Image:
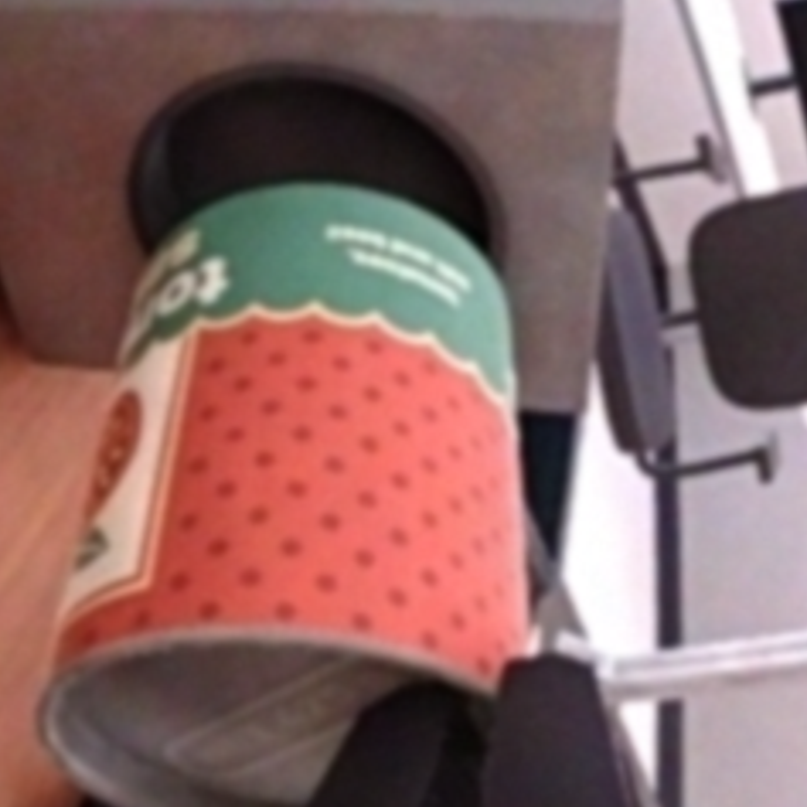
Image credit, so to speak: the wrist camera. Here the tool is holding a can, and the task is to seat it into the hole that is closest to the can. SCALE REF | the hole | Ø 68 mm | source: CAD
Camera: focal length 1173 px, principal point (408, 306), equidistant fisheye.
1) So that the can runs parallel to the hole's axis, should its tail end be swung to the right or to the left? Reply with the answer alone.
Left

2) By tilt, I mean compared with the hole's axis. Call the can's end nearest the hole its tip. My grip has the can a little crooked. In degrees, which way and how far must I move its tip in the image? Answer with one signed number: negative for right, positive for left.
-7.3°

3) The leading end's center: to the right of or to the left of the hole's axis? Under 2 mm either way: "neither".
Right

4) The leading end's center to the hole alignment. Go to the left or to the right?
Left

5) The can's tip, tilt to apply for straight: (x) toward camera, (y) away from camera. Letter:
x

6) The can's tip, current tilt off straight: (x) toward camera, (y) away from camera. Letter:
y
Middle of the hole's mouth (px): (312, 228)
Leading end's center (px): (321, 331)
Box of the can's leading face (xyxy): [136, 182, 508, 451]
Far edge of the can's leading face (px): (284, 447)
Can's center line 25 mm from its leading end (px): (310, 440)
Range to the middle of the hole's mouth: 22.4 cm
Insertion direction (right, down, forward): [0.15, -0.68, 0.72]
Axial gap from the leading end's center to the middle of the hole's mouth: 26 mm
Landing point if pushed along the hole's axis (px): (348, 235)
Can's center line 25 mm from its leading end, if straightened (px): (289, 439)
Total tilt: 7.8°
